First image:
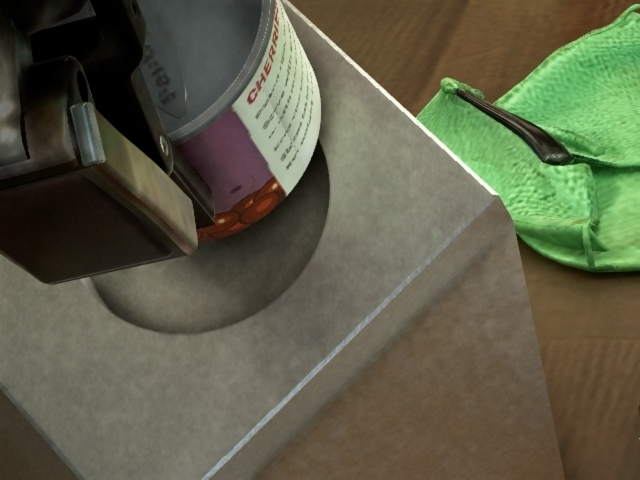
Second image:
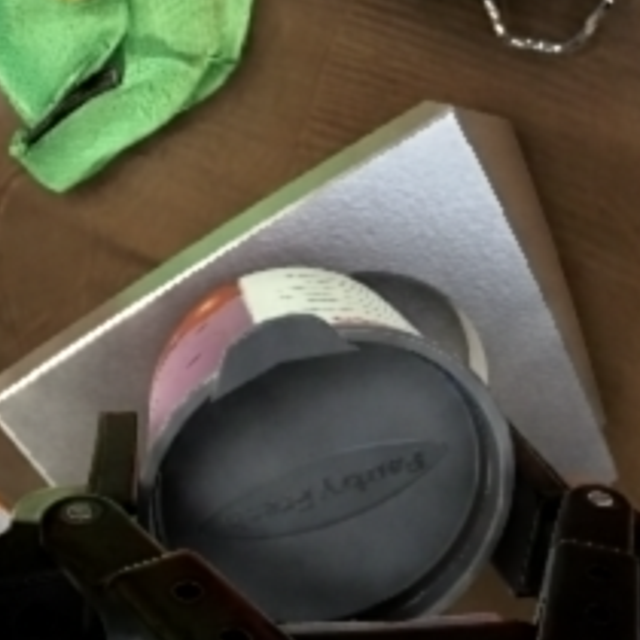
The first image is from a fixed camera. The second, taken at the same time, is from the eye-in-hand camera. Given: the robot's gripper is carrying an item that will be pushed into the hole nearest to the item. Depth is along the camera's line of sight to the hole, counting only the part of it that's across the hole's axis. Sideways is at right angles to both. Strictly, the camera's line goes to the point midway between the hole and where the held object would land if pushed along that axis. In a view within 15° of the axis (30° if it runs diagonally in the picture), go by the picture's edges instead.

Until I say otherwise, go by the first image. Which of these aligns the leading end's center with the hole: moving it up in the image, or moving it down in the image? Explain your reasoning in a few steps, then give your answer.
Leading end at (196, 123), hole at (194, 201)
Gap along the axis ≈ 2.9 mm
Pushed straight in, it lands at (200, 128)
Its miss has a component of 72.7 px up in the image
Scale that way ≈ 3.97 px/mm
Offset = 72.7 / 3.97 = 18.3 mm
So: Down
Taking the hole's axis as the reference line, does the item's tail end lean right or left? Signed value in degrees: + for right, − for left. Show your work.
Leading end at (196, 123)
30 mm back along its center line: (153, 69)
If it were straight, that would be at (152, 72)
The difference has a component of 1.0 px right
At about 4.29 px/mm, that's 1.0 / 4.29 = 0.2 mm
Its tail end leans asin(0.2 / 30) = 0° that way
So: 0
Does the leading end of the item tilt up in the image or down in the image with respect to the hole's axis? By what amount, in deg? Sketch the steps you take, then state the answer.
Leading end at (196, 123)
30 mm back along its center line: (153, 69)
If it were straight, that would be at (152, 72)
The difference has a component of 3.1 px up in the image
At about 4.13 px/mm, that's 3.1 / 4.13 = 0.8 mm
Its tail end leans asin(0.8 / 30) = 2° that way, so its leading end points down in the image
So: 2 deg down
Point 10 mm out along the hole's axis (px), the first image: (180, 186)
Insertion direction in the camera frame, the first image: [0.27, 0.33, 0.91]
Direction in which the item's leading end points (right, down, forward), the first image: [0.26, 0.35, 0.90]
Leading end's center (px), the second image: (287, 398)
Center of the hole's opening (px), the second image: (359, 406)
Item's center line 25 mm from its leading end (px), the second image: (306, 447)
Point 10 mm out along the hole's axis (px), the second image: (370, 424)
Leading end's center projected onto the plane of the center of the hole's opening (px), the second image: (285, 393)
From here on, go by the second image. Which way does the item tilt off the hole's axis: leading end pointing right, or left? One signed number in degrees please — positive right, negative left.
1
